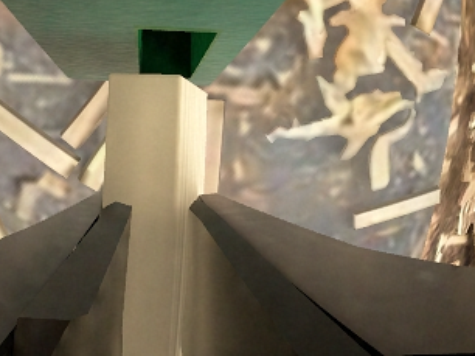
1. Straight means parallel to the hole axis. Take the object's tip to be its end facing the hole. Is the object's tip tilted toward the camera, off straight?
Yes.
